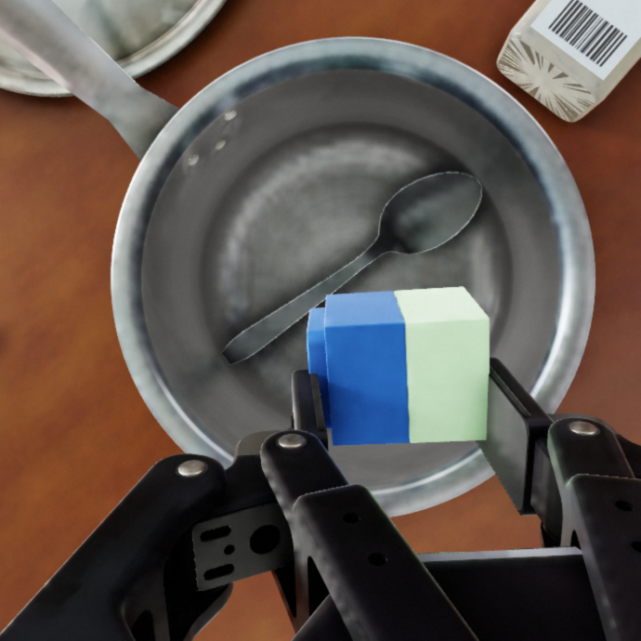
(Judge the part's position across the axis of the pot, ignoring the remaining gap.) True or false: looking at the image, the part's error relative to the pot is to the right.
True

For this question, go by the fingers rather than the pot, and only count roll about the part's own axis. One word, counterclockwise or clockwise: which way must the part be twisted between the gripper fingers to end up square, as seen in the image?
clockwise

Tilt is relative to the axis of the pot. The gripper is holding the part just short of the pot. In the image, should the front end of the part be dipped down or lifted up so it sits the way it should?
down

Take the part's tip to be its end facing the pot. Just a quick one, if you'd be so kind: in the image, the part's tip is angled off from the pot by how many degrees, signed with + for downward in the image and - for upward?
-13°

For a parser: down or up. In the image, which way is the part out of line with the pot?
down

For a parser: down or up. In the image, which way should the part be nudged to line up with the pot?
up

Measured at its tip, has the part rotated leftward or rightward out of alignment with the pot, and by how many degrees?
Leftward, 5°

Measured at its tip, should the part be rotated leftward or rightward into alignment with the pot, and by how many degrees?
Rightward, 5°
